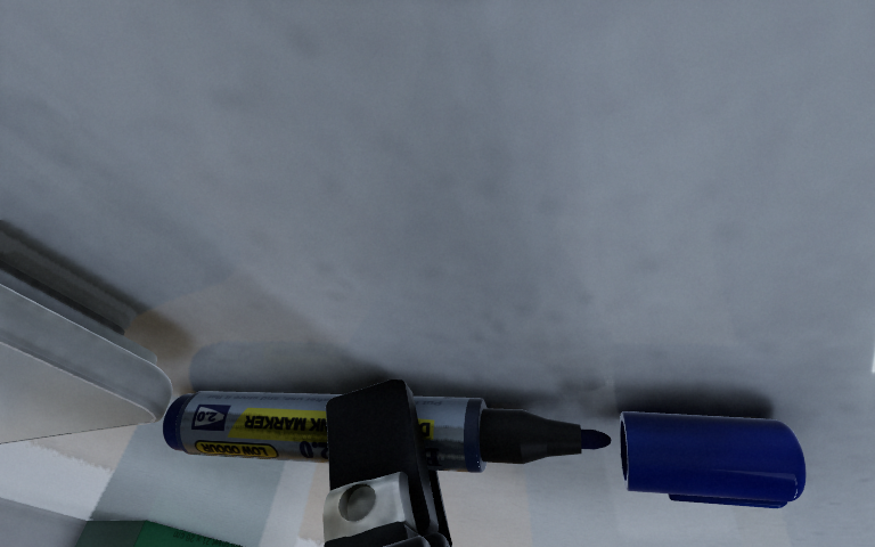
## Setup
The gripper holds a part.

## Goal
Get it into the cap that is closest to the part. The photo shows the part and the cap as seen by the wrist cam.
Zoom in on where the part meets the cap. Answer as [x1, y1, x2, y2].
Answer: [510, 380, 660, 530]
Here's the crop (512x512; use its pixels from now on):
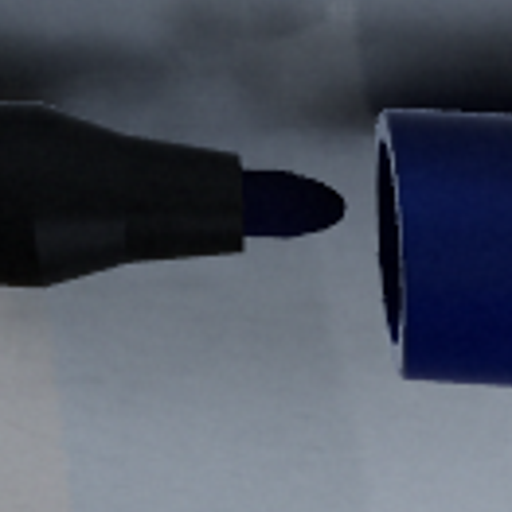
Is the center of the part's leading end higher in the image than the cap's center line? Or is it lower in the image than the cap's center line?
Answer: Higher
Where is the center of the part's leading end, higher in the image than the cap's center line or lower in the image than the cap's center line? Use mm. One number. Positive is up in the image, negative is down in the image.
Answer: 2.1
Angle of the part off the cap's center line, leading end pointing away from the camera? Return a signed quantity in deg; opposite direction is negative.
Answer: -1
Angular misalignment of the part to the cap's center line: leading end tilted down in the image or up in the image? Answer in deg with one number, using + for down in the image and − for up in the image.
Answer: -1
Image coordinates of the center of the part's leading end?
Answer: (346, 207)
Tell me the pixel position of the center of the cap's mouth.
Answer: (388, 240)
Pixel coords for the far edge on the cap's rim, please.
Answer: (379, 239)
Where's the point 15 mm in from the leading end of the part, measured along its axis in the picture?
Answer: (126, 197)
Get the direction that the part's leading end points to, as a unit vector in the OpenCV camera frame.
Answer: [0.97, -0.04, -0.25]
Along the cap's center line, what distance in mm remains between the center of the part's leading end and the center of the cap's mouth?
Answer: 2.7 mm
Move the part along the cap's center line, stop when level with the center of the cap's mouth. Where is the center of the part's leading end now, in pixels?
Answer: (387, 209)
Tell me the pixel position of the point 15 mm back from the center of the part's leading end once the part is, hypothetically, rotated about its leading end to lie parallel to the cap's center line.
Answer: (126, 194)
